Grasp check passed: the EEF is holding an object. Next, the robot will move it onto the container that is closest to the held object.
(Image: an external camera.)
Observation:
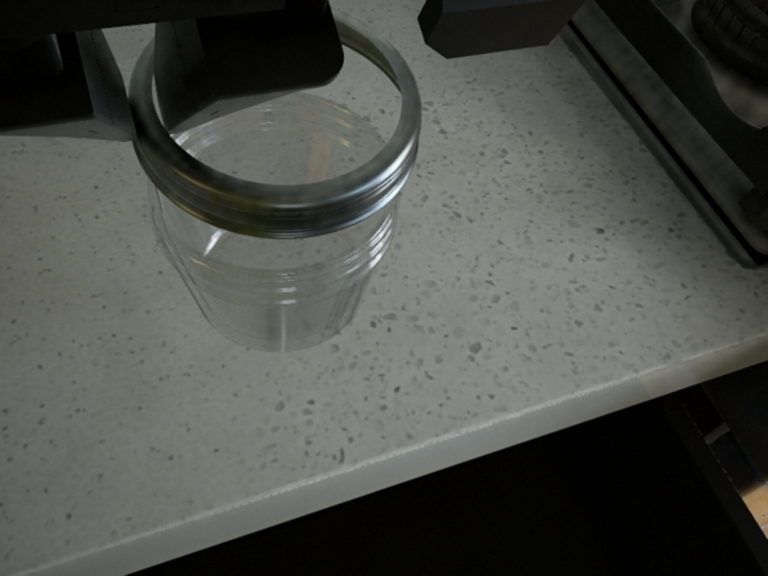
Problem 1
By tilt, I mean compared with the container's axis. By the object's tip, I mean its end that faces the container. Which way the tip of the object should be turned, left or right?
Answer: It should be turned to the right.

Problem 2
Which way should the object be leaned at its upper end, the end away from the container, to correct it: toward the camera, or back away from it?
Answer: Back away from it

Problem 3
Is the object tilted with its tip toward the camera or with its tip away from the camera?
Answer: It's tilted 4° with its tip away from the camera.

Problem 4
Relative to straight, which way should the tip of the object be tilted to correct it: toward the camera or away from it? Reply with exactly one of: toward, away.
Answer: toward

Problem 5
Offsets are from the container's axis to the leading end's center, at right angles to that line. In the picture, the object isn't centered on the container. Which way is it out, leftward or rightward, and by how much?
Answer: Rightward, 2.2 mm

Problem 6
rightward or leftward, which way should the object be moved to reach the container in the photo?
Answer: leftward

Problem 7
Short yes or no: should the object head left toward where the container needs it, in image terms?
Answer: Yes

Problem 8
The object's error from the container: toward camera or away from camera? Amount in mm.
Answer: Away from camera, 7.9 mm.

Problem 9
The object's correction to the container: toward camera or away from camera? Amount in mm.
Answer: Toward camera, 7.9 mm.

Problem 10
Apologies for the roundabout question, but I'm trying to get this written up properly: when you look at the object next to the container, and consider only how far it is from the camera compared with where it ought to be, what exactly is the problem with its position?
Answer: It's too far from the camera
